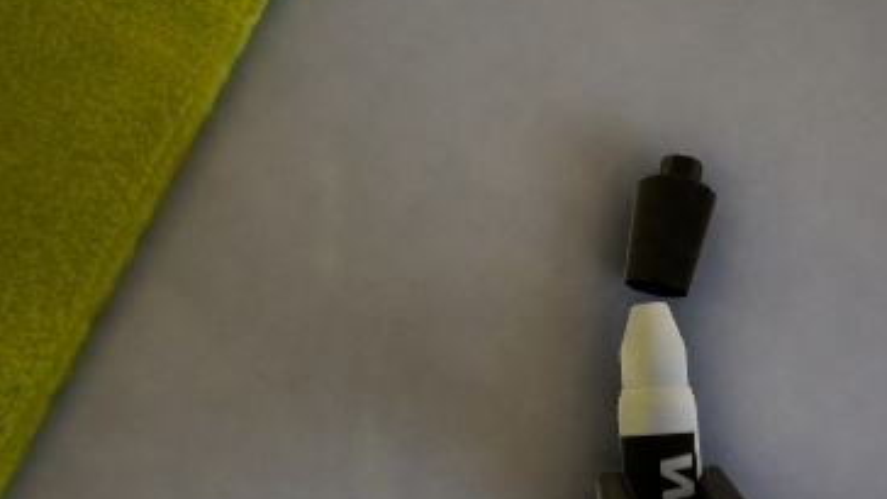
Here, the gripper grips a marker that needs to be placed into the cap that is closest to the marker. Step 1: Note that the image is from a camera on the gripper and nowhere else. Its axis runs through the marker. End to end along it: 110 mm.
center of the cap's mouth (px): x=656, y=287
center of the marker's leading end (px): x=649, y=305
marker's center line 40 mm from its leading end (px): x=661, y=485
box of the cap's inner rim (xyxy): [625, 277, 688, 296]
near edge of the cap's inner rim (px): x=658, y=280
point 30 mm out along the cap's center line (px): x=629, y=415
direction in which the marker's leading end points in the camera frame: [-0.06, -1.00, 0.07]
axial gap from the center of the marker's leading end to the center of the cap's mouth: 0.5 cm
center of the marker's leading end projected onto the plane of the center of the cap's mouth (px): x=654, y=282
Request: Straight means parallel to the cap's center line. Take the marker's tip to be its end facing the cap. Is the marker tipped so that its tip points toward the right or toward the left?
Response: Its tip points toward the left.
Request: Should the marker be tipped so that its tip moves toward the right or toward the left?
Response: Its tip should move toward the right.
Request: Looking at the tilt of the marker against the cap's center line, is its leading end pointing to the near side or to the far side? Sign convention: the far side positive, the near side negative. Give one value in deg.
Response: -2
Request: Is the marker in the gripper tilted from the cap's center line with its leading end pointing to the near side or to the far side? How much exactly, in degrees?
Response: near side, 2°
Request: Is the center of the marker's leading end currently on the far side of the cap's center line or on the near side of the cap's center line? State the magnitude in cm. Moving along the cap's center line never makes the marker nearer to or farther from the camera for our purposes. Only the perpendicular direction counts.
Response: Can't tell exactly from this view: probably between 0.8 cm to the near side and 0.3 cm to the far side. A closer look or another angle would help.
